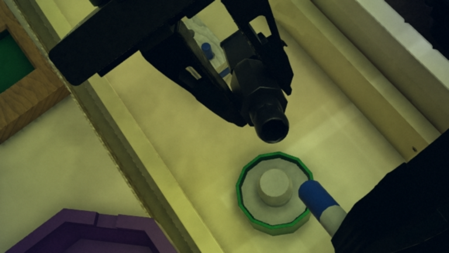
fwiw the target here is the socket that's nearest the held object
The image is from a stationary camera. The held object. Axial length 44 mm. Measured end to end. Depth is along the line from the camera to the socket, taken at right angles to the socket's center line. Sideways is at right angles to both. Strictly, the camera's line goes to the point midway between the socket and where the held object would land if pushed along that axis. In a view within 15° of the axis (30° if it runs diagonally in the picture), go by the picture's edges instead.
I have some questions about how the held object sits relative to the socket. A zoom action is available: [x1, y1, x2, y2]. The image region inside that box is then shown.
[200, 83, 370, 253]
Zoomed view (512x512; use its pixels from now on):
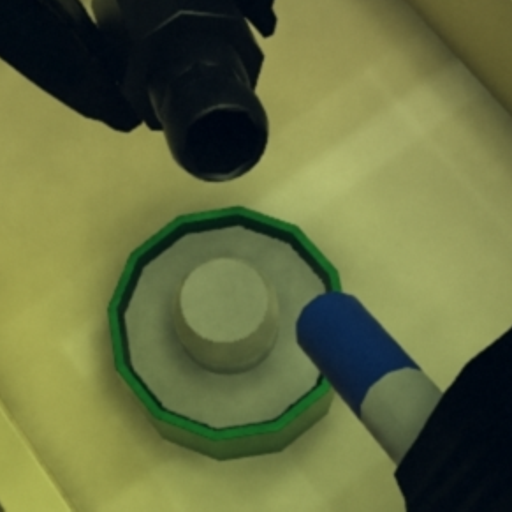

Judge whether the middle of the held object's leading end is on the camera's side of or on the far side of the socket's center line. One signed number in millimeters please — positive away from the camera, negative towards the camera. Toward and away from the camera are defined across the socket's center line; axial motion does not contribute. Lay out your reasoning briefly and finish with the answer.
Leading end at (325, 319), socket at (222, 144)
Gap along the axis ≈ 34.9 mm
Pushed straight in, it lands at (251, 158)
Its miss has a component of 25.1 px away from the camera
Scale that way ≈ 5.98 px/mm
Offset = 25.1 / 5.98 = 4.2 mm
Final answer: 4.2

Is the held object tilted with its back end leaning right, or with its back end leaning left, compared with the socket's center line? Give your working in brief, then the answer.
Leading end at (325, 319)
20 mm back along its center line: (410, 418)
If it were straight, that would be at (379, 437)
The difference has a component of 36.2 px right
At about 9.4 px/mm, that's 36.2 / 9.4 = 3.9 mm
Its back end leans asin(3.9 / 20) = 11° that way, so its leading end points left
Final answer: Right

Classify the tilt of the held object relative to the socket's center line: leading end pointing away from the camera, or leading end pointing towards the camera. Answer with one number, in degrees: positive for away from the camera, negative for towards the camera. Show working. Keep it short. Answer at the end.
If it were straight, the held object would be seen about 43° from end-on
It's seen about 43° from end-on
Its back end leans 43 - 43 = 0°
Final answer: 0

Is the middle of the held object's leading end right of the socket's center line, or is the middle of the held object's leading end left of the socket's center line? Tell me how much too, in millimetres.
2.8 mm right

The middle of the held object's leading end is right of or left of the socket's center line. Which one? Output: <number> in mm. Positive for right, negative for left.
2.8

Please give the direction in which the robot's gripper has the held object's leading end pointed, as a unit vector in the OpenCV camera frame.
[-0.32, -0.43, 0.85]

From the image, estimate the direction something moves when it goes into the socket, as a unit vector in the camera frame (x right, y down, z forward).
[-0.15, -0.53, 0.84]
